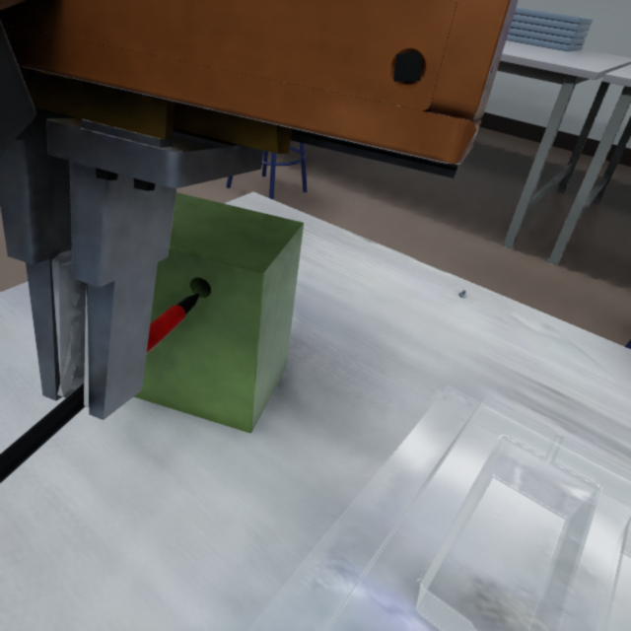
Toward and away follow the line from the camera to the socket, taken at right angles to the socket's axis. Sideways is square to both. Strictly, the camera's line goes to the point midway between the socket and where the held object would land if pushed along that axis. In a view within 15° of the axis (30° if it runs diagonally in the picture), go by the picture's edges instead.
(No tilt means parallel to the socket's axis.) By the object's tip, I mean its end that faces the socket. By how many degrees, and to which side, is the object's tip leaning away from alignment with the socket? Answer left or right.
3 degrees, right

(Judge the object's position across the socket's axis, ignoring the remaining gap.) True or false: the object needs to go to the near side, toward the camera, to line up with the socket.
True
